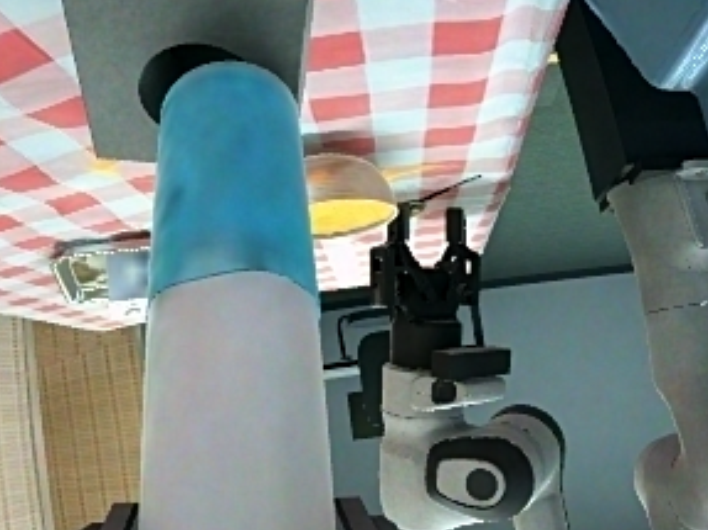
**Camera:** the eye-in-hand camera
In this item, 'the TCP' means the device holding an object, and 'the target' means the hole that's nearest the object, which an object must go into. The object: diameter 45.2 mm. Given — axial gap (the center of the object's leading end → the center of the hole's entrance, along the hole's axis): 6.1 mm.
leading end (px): (229, 109)
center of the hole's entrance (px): (202, 96)
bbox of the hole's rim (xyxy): [138, 43, 270, 142]
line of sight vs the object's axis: 39 degrees
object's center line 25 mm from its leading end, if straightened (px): (215, 161)

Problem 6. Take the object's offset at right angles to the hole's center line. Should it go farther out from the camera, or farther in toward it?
Farther out from the camera, 3 mm.

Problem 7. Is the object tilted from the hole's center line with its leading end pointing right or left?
left

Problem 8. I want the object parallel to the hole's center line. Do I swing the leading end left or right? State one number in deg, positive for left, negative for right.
-9

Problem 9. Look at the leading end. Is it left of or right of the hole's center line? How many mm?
10 mm right

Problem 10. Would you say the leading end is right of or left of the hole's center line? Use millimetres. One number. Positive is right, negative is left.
10

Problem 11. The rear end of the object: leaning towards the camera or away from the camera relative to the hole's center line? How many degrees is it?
5 degrees towards
